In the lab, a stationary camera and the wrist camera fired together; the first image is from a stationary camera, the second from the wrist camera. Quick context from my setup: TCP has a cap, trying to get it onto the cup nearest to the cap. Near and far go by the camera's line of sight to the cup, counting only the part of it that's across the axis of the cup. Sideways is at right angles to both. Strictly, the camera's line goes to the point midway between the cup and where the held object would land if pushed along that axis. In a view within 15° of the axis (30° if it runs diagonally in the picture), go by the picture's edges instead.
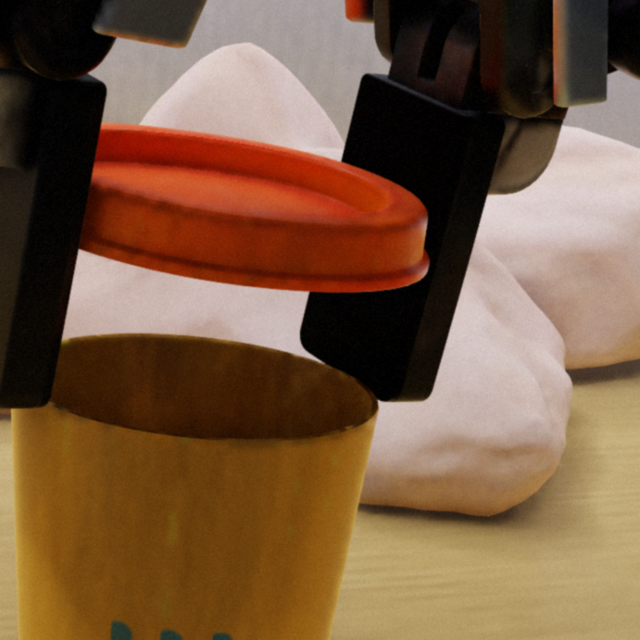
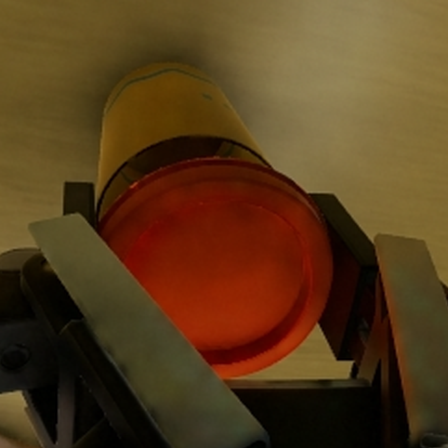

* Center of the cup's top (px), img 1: (195, 382)
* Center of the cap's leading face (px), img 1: (210, 231)
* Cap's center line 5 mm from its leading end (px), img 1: (217, 191)
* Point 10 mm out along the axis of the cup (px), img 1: (203, 305)
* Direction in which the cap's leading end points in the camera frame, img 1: [-0.15, 0.92, 0.37]
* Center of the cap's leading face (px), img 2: (210, 270)
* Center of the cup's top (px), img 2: (193, 221)
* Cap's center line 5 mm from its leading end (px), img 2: (214, 283)
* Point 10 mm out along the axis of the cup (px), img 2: (202, 245)
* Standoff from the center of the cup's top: 19.1 mm
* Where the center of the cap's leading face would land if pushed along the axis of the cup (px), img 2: (193, 223)
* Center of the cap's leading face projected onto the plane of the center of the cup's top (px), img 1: (194, 381)
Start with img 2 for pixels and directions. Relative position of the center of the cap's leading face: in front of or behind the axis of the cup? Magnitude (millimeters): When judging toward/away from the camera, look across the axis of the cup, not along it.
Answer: Behind, 0.3 mm
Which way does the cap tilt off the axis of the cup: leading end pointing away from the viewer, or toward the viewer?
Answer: Away
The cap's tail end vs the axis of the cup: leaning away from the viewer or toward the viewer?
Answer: Toward
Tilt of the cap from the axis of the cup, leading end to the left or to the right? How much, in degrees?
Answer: 0 degrees
